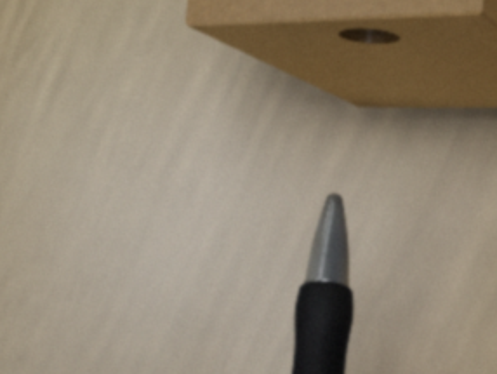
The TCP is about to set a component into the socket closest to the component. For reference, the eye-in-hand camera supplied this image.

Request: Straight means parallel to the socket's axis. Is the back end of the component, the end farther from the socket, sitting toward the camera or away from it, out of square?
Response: Toward the camera
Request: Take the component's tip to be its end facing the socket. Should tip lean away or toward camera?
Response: toward
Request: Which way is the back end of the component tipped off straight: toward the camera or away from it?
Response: The back end is tipped toward the camera.
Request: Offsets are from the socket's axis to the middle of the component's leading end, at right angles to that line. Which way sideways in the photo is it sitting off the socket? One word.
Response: left
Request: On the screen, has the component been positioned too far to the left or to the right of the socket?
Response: It has been positioned too far to the left.
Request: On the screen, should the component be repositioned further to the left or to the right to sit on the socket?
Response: It should be repositioned further to the right.
